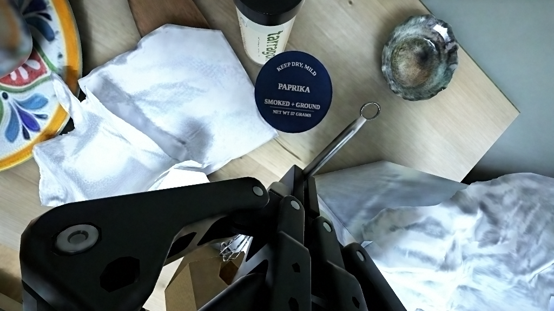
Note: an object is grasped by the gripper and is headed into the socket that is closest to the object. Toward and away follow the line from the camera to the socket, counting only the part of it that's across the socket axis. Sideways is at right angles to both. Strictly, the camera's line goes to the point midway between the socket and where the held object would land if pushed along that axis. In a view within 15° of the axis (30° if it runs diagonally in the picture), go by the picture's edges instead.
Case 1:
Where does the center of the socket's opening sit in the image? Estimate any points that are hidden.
(229, 272)
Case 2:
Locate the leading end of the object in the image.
(223, 255)
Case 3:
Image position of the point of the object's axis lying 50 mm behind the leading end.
(250, 229)
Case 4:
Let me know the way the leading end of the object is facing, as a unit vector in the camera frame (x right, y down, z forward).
[-0.58, 0.69, 0.44]
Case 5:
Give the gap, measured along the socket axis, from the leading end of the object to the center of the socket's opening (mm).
4.7 mm
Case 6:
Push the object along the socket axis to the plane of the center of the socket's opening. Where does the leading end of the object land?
(220, 258)
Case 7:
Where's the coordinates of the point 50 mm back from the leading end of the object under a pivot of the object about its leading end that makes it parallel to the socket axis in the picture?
(254, 223)
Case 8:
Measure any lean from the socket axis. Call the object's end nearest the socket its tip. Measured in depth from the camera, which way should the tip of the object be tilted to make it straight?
Toward the camera
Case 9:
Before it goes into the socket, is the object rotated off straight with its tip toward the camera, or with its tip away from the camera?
It's rotated with its tip away from the camera.
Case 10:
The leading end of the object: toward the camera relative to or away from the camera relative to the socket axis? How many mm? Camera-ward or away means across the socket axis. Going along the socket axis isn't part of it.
Away, 1.5 mm
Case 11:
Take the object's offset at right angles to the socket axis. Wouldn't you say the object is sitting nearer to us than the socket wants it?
No
